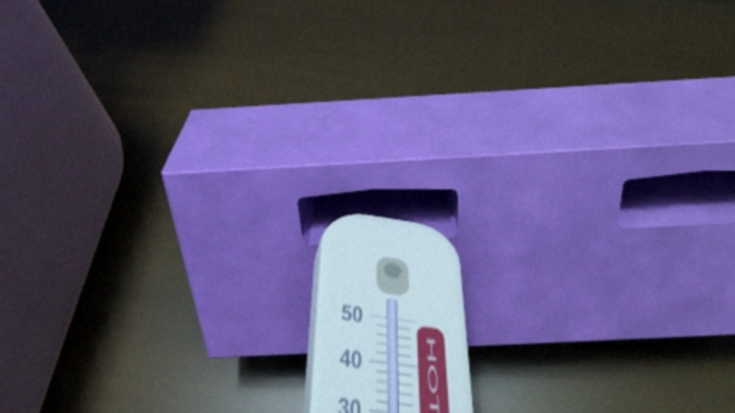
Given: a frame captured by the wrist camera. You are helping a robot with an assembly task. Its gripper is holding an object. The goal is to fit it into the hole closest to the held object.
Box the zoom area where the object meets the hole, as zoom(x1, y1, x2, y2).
zoom(220, 73, 560, 413)
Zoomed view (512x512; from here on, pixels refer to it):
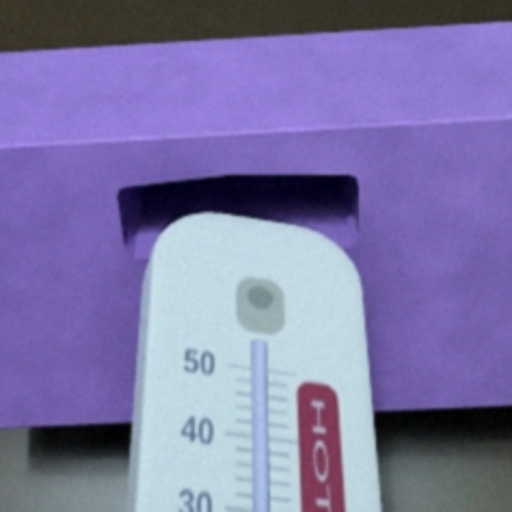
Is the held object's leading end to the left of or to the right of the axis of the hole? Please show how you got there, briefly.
Leading end at x=251, y=234, hole at x=239, y=214
Gap along the axis ≈ 2.9 mm
Pushed straight in, it lands at x=251, y=223
Its miss has a component of 12.5 px to the right
Scale that way ≈ 6.63 px/mm
Offset = 12.5 / 6.63 = 1.9 mm
=> right
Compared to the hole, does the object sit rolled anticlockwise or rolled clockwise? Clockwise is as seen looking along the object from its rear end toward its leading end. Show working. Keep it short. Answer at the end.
Across its leading end, its midline runs from x=182, y=223 to x=319, y=245
Matched to the hole, that would run from x=181, y=237 to x=322, y=231
So it's rolled about 17° clockwise
=> clockwise
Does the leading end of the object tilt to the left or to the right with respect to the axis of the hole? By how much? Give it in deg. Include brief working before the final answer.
Leading end at x=251, y=234
30 mm back along its center line: x=253, y=410
If it were straight, that would be at x=254, y=369
The difference has a component of 0.8 px to the left
At about 7.76 px/mm, that's 0.8 / 7.76 = 0.1 mm
Its rear end leans asin(0.1 / 30) = 0° that way
=> 0 deg
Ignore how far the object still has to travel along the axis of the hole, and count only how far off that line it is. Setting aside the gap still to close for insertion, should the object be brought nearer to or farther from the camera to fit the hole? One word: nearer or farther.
nearer
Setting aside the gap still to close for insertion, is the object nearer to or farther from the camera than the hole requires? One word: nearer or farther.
farther
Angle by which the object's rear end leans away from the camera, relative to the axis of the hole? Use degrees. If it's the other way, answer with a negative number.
16
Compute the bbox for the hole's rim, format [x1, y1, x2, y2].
[118, 174, 358, 258]
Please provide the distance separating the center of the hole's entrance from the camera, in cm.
16.9 cm
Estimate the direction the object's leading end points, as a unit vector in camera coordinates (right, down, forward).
[0.01, -0.75, 0.66]
